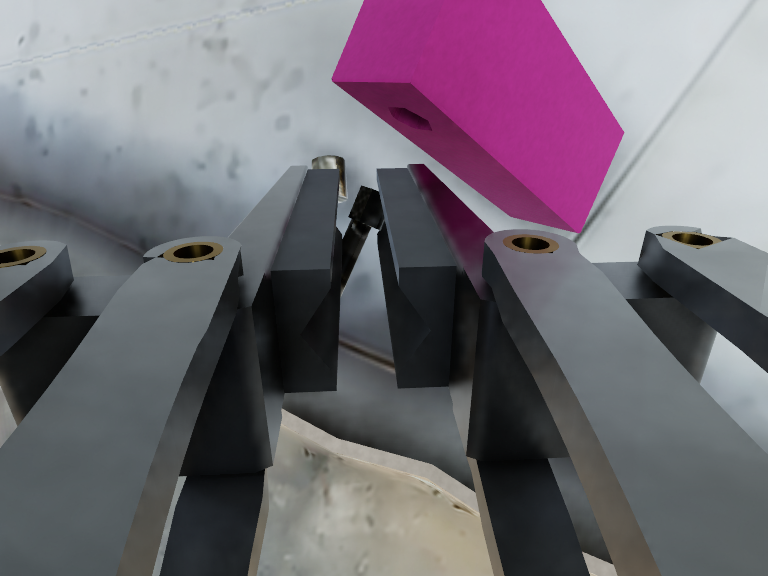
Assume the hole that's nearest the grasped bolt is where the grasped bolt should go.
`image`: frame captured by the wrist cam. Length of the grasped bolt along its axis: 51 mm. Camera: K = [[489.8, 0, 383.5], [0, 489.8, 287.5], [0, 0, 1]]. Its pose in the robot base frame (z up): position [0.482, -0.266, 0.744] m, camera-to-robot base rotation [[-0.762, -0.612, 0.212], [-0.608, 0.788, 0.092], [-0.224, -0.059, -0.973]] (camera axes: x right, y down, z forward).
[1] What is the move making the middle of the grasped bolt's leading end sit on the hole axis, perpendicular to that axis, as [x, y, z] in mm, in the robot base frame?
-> [0.3, 0.1, -2.0]
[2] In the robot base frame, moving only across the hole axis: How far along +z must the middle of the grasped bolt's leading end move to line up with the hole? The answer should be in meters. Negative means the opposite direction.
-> -0.002
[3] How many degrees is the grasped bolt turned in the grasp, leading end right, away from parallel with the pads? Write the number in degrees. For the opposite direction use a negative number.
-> +25
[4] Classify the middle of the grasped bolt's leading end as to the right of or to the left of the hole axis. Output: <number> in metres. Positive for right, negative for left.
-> 0.000
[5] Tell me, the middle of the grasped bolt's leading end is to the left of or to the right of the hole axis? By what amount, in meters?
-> 0.000 m
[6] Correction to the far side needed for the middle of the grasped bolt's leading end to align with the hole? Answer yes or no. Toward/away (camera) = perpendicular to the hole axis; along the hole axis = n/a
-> yes
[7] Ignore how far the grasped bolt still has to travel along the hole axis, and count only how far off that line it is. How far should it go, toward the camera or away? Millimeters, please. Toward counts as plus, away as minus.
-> -2 mm
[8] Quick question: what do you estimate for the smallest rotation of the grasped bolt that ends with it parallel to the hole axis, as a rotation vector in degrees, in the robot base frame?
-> [2, 1, 1]
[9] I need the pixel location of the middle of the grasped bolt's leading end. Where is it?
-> (377, 192)
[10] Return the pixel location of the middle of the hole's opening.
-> (410, 118)
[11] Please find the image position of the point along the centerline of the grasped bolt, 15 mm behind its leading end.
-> (354, 247)
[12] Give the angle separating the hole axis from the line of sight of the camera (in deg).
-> 73°
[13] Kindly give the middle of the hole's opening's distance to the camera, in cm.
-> 13.0 cm
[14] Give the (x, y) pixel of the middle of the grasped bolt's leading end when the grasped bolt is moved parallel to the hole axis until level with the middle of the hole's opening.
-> (410, 116)
